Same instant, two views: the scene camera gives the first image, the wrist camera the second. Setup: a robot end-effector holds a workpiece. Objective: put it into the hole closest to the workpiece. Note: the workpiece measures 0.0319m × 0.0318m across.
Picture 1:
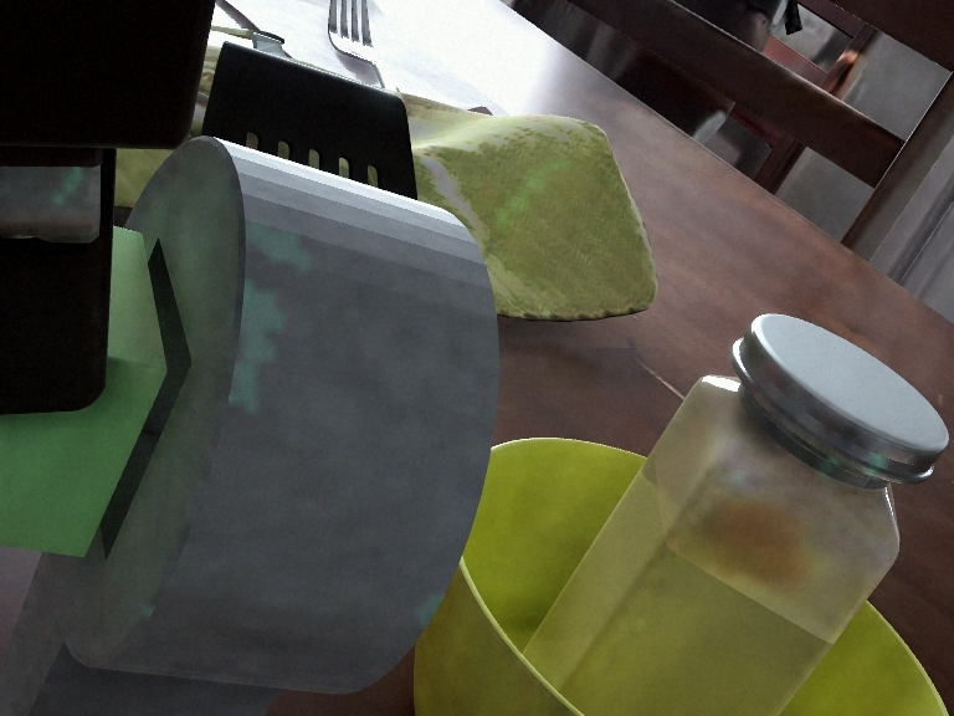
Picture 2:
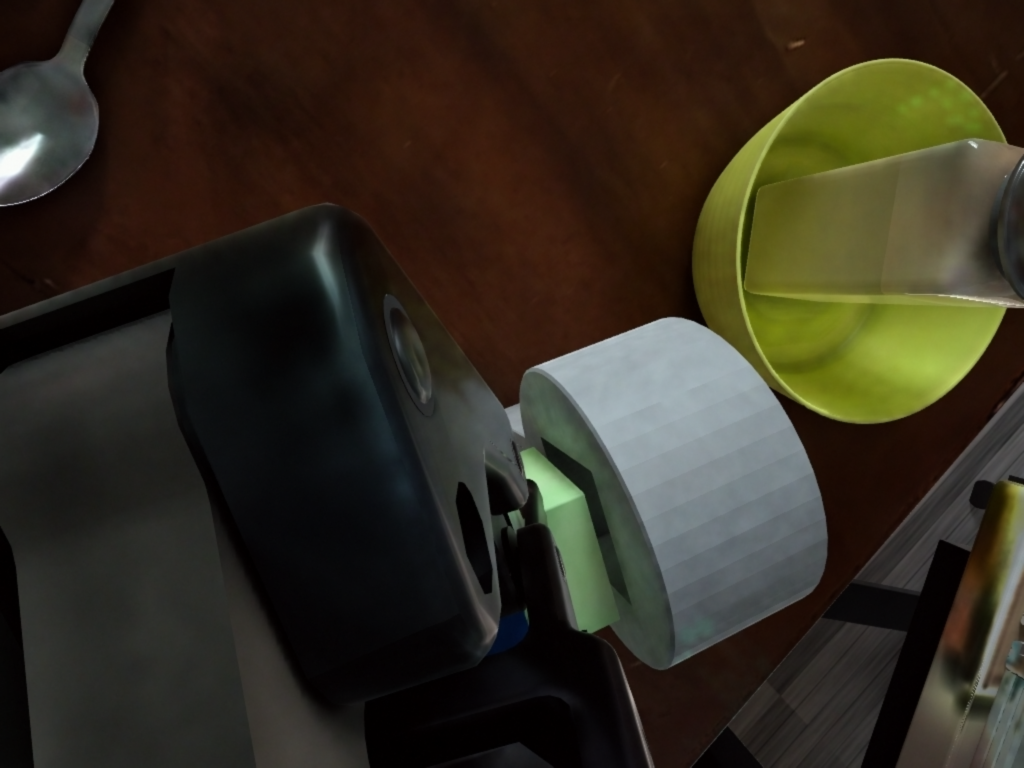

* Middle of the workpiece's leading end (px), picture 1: [114, 391]
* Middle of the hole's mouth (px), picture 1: [133, 393]
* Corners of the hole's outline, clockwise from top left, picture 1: [158, 236], [192, 362], [105, 562], [84, 419]
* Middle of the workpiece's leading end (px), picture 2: [573, 526]
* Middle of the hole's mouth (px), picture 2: [582, 514]
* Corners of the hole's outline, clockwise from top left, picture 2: [540, 436], [591, 471], [632, 606], [575, 547]
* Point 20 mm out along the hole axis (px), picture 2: [504, 549]
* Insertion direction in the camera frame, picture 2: [0.91, -0.35, 0.22]
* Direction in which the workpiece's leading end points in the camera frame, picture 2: [0.91, -0.35, 0.21]
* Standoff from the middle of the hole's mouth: 3.1 mm
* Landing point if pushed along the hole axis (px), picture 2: [585, 521]
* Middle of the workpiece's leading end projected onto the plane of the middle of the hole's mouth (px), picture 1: [136, 396]
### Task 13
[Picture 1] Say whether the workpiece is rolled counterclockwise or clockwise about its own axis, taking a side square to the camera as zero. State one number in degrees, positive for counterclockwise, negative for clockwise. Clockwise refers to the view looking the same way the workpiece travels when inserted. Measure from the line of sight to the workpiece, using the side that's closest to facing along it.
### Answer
-35.6
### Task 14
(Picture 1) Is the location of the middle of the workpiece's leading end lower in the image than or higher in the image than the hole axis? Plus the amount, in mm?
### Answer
Lower, 0.2 mm
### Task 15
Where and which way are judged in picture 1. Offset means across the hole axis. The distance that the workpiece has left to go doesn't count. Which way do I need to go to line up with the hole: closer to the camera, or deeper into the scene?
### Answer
Deeper into the scene.
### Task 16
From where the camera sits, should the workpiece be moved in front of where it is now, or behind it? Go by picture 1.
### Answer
behind
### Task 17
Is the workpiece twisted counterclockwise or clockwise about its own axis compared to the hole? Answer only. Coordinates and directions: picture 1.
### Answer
Clockwise
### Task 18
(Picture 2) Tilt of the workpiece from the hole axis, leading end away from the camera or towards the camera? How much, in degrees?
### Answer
Towards, 0.4 degrees
